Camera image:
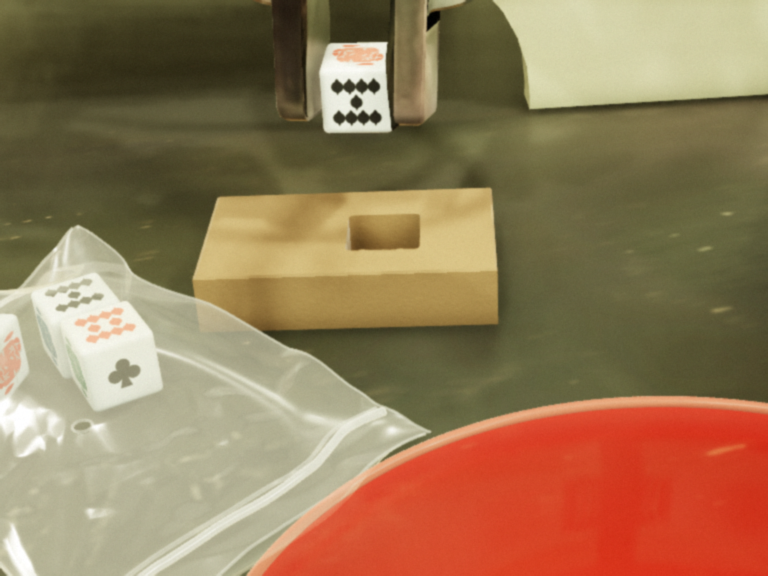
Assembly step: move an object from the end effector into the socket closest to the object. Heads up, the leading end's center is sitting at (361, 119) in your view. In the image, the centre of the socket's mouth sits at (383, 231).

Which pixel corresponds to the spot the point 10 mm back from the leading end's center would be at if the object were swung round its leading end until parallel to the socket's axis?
(358, 78)
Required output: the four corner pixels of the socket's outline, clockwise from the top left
(349, 215), (420, 213), (419, 248), (344, 251)
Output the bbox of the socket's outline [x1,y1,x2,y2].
[344, 213, 420, 251]
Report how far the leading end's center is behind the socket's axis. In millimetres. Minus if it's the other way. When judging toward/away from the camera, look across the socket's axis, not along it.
5.1
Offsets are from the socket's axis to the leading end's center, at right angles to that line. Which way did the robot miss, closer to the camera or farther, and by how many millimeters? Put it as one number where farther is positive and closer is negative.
+5.1 mm
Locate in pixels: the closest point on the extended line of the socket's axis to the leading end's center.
(376, 127)
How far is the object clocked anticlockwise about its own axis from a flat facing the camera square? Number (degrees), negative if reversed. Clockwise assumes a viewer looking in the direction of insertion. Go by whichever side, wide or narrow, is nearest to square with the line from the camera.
-7
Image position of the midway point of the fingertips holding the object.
(357, 113)
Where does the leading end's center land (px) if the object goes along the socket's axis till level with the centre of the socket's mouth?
(368, 222)
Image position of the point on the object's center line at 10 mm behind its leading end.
(358, 78)
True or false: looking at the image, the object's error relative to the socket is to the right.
False
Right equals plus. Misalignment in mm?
-3.3 mm
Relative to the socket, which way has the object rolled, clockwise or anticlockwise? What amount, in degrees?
3° clockwise
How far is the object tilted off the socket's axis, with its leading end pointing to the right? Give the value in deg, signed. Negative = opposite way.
0
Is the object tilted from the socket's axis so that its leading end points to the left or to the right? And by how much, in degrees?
0°
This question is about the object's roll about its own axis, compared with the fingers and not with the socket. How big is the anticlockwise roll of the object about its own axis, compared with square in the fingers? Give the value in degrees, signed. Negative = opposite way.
8
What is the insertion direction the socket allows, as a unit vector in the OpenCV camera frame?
[0.06, 0.86, 0.51]
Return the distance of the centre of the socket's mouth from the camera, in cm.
32.2 cm
